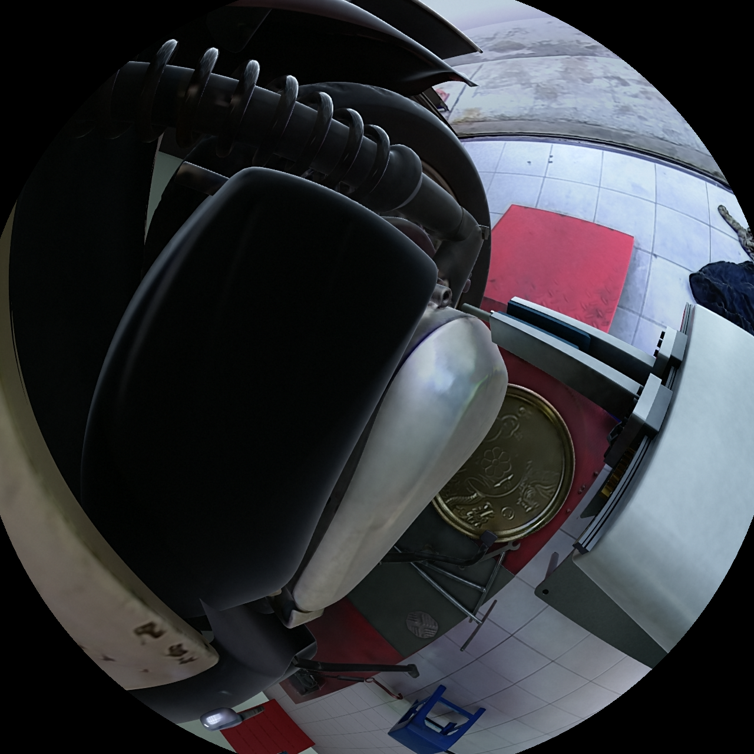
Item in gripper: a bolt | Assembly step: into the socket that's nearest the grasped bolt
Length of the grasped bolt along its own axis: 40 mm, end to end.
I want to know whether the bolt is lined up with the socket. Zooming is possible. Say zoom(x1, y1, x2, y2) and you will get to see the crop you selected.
zoom(410, 270, 510, 370)
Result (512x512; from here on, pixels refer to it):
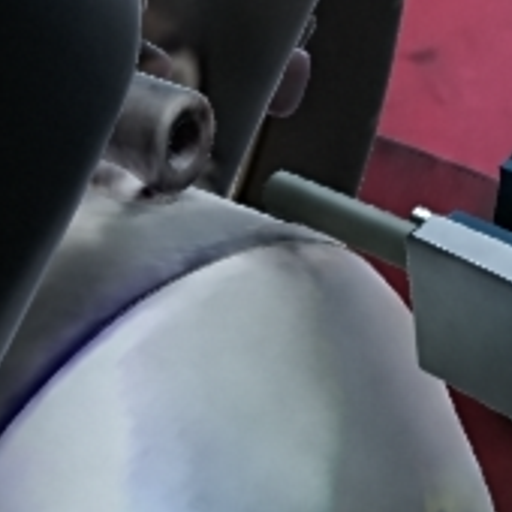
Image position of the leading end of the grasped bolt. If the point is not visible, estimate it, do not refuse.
[275, 190]
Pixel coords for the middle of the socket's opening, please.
[184, 144]
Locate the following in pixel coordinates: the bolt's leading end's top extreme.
[282, 170]
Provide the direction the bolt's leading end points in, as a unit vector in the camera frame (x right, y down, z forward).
[-0.49, -0.46, 0.74]
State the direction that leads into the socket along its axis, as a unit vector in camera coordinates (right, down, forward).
[-0.64, -0.45, 0.62]
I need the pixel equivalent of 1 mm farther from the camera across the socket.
4.0
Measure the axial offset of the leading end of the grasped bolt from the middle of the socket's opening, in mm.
10.9 mm
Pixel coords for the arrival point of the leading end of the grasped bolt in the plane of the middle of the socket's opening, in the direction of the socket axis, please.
[211, 166]
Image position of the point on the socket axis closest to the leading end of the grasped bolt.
[249, 169]
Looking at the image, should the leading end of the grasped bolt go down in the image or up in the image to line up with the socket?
up
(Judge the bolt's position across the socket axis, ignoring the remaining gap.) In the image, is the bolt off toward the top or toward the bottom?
Bottom
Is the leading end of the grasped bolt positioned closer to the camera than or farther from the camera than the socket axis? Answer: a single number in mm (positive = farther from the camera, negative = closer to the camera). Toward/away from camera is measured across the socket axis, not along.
+8.4
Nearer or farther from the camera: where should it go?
nearer
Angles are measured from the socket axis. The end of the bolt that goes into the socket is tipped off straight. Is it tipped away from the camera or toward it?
away
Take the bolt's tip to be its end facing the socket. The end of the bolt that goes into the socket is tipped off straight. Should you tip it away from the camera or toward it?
toward
